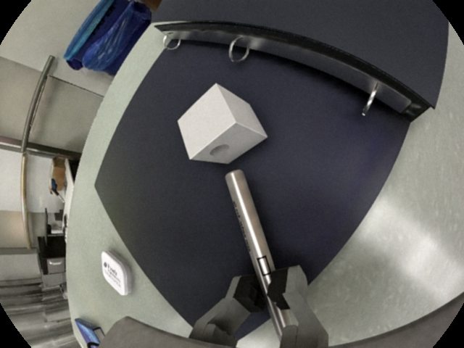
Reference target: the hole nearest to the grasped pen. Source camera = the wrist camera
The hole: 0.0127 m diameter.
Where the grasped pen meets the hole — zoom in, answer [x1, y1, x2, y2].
[150, 110, 270, 230]
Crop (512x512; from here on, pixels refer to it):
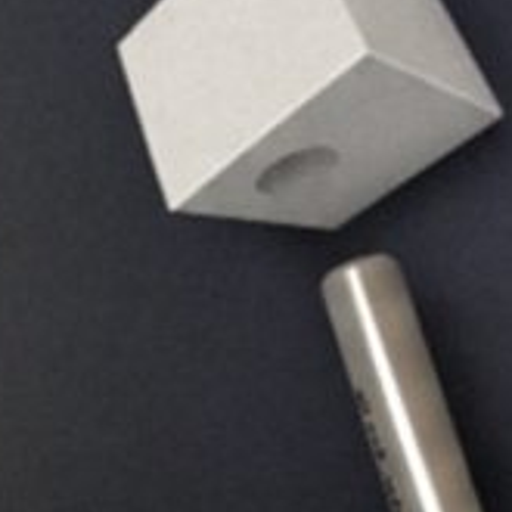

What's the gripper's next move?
Tilt the grasped pen's rear end 5° right, pivoting on its leading end. Move the grasped pen 2.4 mm left and 1.6 mm away from the camera. Then slide it straight in.
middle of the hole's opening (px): [298, 171]
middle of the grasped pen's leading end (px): [357, 269]
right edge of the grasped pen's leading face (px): [396, 256]
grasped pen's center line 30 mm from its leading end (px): [428, 484]
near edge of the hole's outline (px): [290, 153]
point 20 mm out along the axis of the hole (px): [349, 296]
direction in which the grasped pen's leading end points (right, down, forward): [-0.30, -0.91, 0.28]

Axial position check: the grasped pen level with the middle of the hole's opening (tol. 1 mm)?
no
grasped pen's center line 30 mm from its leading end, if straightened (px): [445, 478]
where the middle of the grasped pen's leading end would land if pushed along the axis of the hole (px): [311, 160]
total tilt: 5°
